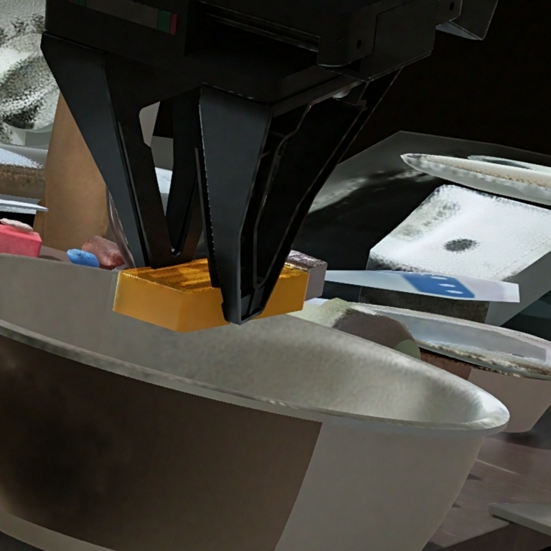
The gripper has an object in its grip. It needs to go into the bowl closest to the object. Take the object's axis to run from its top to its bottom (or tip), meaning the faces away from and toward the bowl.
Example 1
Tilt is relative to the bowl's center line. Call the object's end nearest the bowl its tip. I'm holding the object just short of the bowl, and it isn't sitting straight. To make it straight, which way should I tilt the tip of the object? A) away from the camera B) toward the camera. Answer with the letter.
B
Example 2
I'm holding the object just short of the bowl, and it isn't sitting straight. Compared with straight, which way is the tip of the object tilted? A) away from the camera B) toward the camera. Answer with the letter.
A
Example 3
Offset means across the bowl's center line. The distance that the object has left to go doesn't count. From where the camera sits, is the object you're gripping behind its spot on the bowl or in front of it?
Behind
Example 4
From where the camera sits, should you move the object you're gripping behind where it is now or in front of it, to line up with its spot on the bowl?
In front
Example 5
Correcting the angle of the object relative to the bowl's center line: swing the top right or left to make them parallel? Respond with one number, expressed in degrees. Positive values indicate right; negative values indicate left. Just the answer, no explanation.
+3.7
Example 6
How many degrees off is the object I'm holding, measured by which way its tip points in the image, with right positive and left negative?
3.7°
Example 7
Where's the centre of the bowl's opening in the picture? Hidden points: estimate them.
(204, 335)
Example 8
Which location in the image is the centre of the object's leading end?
(230, 306)
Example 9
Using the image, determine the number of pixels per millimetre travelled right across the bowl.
3.7
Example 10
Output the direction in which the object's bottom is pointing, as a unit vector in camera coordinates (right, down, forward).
[-0.17, 0.96, 0.20]
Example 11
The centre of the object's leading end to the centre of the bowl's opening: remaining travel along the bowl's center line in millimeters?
7.4 mm
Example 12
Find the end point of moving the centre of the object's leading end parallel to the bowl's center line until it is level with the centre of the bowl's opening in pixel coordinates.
(224, 331)
